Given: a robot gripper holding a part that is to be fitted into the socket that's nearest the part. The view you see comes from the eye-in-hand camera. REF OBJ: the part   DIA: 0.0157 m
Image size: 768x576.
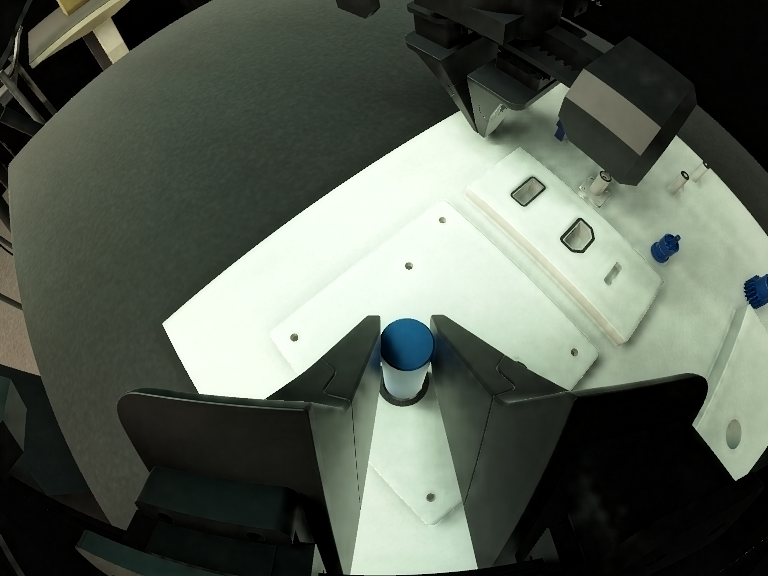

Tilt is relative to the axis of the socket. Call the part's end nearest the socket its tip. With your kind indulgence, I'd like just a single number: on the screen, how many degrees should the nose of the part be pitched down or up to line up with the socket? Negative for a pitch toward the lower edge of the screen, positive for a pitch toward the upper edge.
+5°
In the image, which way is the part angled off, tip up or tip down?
Tip down
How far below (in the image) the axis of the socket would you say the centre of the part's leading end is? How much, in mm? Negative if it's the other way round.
0.1
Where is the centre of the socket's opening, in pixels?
[402, 380]
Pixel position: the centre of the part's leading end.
[403, 379]
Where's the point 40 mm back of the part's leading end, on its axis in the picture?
[406, 352]
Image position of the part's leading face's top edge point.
[403, 361]
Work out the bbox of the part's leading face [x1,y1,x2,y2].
[384, 361, 422, 398]
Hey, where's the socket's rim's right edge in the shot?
[423, 380]
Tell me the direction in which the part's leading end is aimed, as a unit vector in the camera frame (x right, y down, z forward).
[0.03, 0.45, 0.89]
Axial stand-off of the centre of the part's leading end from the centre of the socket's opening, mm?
Hard to tell when looking along the axis: probably 0 to 9 mm. A look from the side would settle it.
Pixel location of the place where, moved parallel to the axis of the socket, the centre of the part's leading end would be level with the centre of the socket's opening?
[403, 380]
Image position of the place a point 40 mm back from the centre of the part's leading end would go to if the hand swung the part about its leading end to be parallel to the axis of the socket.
[406, 364]
